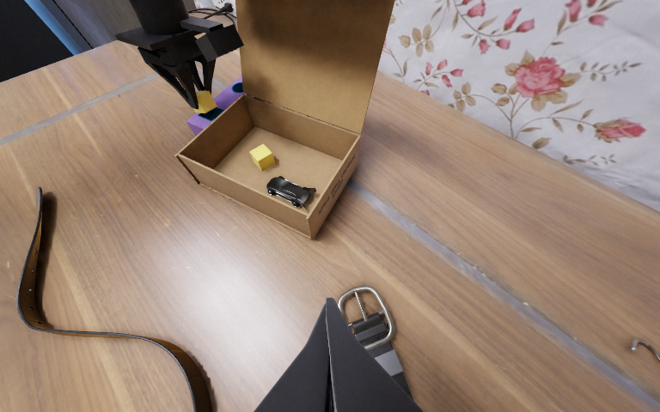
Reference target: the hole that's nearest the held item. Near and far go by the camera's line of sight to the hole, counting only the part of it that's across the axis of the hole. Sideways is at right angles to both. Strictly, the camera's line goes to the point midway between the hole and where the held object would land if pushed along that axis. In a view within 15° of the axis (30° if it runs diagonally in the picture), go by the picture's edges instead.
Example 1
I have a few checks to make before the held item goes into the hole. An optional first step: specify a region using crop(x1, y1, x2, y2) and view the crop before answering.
crop(150, 60, 250, 160)
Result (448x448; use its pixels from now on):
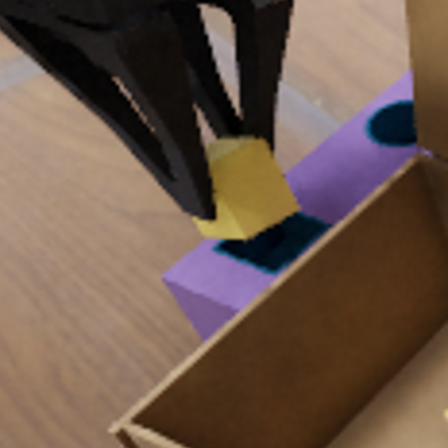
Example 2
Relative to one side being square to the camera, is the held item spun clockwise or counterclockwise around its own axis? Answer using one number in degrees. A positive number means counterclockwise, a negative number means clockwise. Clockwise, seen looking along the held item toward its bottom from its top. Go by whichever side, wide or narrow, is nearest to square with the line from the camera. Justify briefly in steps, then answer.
Across its bottom, its midline runs from (224, 240) to (280, 209)
Square to the camera, that would run from (218, 237) to (287, 211)
So it's rolled about 29° counterclockwise
Answer: +29
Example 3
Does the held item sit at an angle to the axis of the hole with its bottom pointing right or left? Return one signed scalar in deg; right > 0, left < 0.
+1
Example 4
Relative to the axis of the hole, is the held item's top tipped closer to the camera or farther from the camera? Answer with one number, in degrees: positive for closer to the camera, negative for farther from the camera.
-20
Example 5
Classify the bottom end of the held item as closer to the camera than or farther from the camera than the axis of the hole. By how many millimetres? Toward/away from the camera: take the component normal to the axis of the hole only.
Can't tell exactly from this view: probably between 10.0 mm closer and 0.0 mm. I'd look again from closer, or from another side.
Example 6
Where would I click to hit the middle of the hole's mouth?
(271, 237)
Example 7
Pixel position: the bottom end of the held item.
(253, 224)
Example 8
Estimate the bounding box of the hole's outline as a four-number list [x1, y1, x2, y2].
[216, 203, 326, 272]
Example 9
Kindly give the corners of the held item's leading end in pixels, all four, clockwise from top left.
(204, 239), (260, 208), (302, 209), (246, 241)
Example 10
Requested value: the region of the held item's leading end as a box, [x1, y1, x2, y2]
[204, 208, 302, 241]
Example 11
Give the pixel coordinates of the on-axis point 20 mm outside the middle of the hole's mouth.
(246, 189)
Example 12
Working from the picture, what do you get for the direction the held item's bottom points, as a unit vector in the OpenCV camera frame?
[0.20, 0.72, 0.67]
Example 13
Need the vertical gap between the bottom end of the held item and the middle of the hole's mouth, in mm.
8.3 mm
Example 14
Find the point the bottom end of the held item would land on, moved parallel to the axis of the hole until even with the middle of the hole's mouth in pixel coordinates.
(263, 243)
